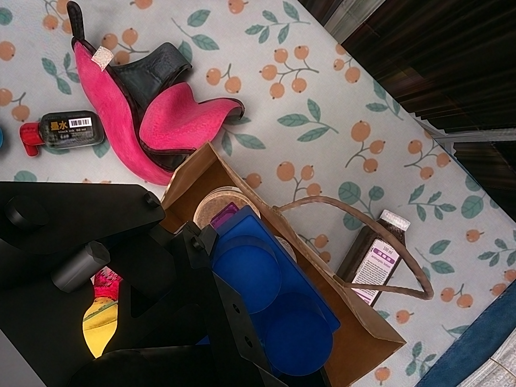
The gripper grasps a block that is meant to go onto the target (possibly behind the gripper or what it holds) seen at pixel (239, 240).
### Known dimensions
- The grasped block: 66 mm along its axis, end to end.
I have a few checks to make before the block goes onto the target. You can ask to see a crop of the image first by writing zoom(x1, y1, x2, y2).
zoom(130, 97, 420, 387)
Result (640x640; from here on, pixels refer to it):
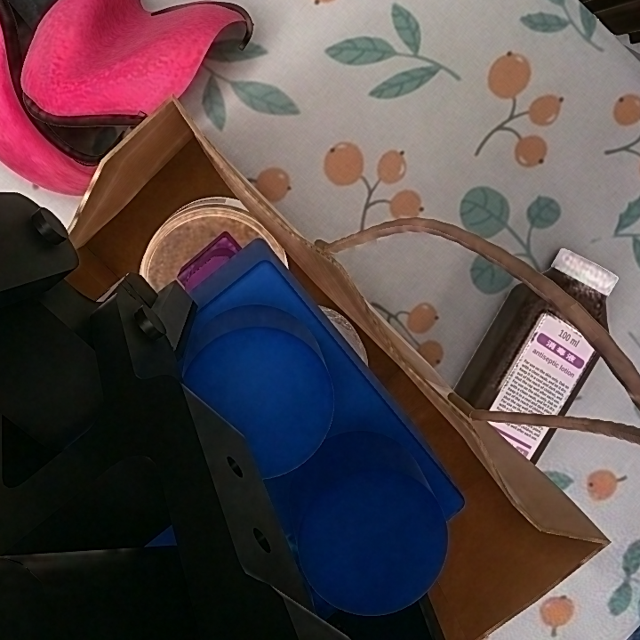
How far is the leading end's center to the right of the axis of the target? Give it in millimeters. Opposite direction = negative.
0.4
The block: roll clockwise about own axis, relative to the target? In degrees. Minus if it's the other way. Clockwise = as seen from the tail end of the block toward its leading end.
1
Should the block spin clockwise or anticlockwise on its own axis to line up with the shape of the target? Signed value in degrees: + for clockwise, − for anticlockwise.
-1
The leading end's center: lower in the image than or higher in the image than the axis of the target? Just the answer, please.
Higher
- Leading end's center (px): (240, 419)
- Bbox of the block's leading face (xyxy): [50, 234, 422, 597]
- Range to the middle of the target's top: 33.3 cm
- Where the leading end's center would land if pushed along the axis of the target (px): (243, 282)
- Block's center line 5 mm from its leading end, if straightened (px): (240, 427)
